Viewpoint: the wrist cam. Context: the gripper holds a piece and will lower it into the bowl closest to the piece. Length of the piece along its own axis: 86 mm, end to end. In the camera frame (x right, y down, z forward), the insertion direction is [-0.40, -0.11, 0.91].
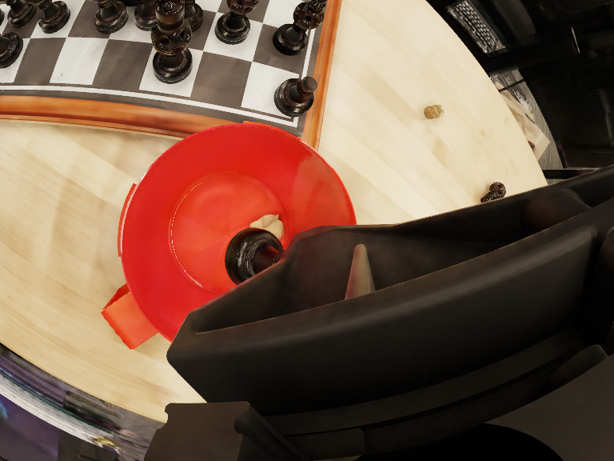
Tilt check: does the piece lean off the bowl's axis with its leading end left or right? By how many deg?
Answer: 20 deg left
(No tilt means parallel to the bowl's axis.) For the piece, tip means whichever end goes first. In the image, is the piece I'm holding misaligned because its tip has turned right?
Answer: No
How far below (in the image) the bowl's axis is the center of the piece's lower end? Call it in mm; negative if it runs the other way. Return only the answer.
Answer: 1.2
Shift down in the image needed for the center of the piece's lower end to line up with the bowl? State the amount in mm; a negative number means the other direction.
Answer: -1.2
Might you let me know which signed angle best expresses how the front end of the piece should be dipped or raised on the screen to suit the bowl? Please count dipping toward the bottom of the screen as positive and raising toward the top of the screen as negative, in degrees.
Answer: -3°
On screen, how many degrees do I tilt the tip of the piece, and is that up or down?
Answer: 3°, up
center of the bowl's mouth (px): [248, 251]
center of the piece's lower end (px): [251, 258]
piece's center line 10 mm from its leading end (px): [263, 260]
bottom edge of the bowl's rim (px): [255, 360]
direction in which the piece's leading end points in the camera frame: [-0.69, -0.04, 0.72]
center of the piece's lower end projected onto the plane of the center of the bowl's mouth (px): [247, 254]
